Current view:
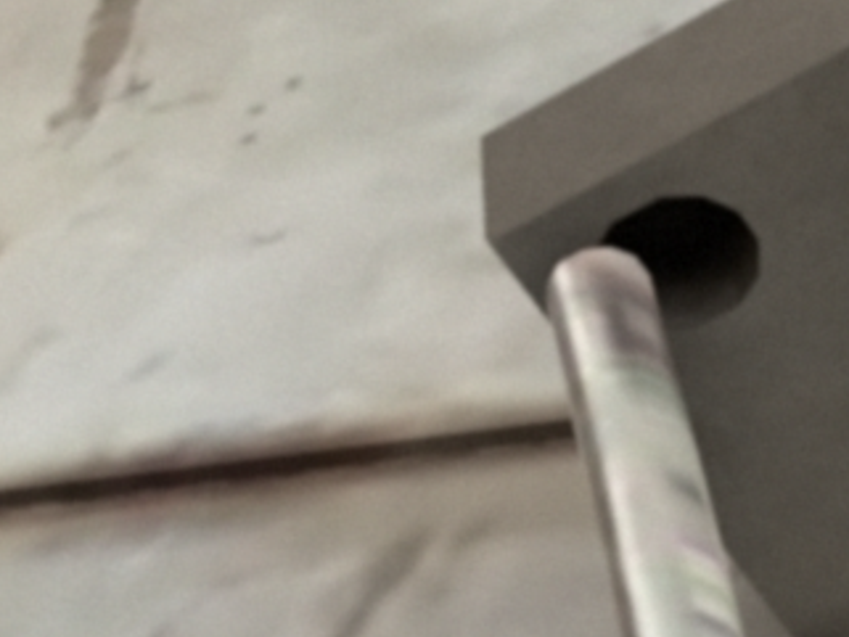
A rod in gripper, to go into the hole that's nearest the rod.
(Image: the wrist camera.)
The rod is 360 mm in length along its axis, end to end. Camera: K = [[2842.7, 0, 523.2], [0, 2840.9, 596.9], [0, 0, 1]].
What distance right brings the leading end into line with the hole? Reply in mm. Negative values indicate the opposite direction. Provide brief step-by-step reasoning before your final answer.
Leading end at [598, 289], hole at [676, 265]
Gap along the axis ≈ 5.3 mm
Pushed straight in, it lands at [595, 255]
Its miss has a component of 79.9 px left
Scale that way ≈ 11.07 px/mm
Offset = 79.9 / 11.07 = 7.2 mm
=> 7.2
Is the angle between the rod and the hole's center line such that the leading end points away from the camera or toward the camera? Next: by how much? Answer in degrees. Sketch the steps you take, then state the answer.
Leading end at [598, 289]
20 mm back along its center line: [618, 437]
If it were straight, that would be at [610, 427]
The difference has a component of 11.8 px away from the camera
At about 9.41 px/mm, that's 11.8 / 9.41 = 1.3 mm
Its back end leans asin(1.3 / 20) = 4° that way, so its leading end points toward the camera
=> 4 degrees toward
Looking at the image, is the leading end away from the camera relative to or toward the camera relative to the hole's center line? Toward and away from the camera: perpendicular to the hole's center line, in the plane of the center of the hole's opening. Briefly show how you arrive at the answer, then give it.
Leading end at [598, 289], hole at [676, 265]
Gap along the axis ≈ 5.3 mm
Pushed straight in, it lands at [595, 255]
Its miss has a component of 19.0 px toward the camera
Scale that way ≈ 9.14 px/mm
Offset = 19.0 / 9.14 = 2.1 mm
=> toward
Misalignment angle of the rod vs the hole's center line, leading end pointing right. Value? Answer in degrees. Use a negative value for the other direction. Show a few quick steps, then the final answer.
Leading end at [598, 289]
20 mm back along its center line: [618, 437]
If it were straight, that would be at [610, 427]
The difference has a component of 7.0 px right
At about 11.95 px/mm, that's 7.0 / 11.95 = 0.6 mm
Its back end leans asin(0.6 / 20) = 2° that way, so its leading end points left
=> -2
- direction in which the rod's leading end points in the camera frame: [-0.07, -0.70, 0.71]
